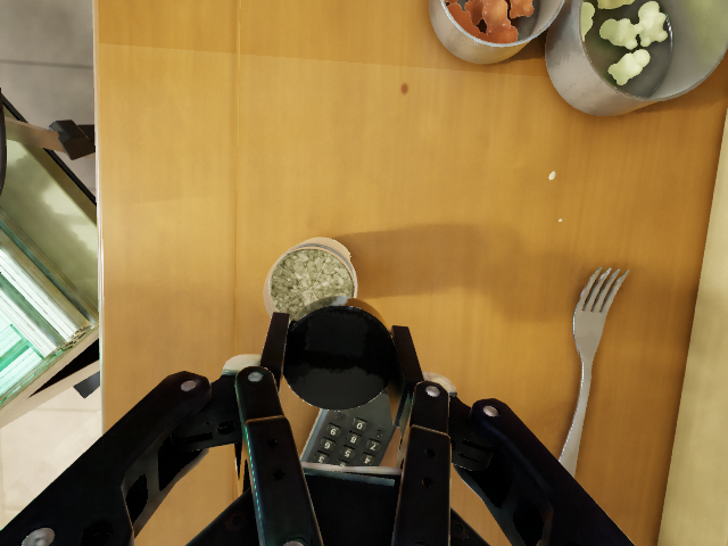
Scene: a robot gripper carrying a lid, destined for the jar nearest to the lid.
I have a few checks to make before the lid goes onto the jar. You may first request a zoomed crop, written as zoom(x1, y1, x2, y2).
zoom(180, 200, 490, 510)
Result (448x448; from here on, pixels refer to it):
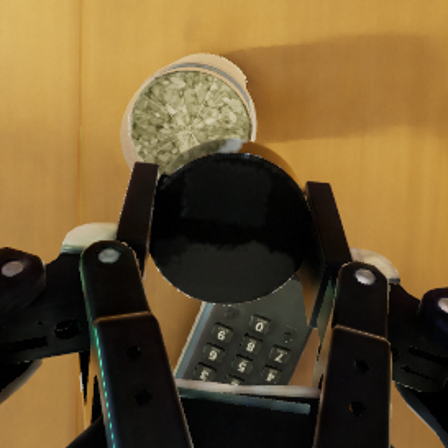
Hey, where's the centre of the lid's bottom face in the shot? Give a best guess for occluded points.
(229, 212)
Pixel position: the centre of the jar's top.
(190, 130)
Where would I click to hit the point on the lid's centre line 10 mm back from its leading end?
(229, 228)
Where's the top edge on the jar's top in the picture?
(189, 71)
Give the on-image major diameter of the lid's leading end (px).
156 px
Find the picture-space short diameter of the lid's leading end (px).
143 px
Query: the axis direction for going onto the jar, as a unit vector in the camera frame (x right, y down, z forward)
[-0.04, -0.12, 0.99]
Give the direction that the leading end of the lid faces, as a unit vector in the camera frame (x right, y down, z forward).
[-0.08, -0.26, 0.96]
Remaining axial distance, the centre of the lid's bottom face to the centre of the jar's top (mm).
Hard to tell when looking along the axis: about 3 to 23 mm. A look from the side would help.
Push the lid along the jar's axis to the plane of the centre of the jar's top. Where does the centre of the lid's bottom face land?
(230, 194)
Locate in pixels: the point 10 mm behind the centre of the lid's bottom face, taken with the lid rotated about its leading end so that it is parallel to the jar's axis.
(228, 223)
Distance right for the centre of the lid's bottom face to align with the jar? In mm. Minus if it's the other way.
-12
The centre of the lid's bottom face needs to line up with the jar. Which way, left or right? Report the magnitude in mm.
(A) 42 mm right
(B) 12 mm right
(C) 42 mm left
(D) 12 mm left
D
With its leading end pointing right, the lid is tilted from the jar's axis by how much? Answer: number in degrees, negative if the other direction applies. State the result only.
-2
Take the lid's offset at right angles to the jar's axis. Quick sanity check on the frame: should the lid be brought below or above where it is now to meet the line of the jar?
Above
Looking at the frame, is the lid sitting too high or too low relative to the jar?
Too low
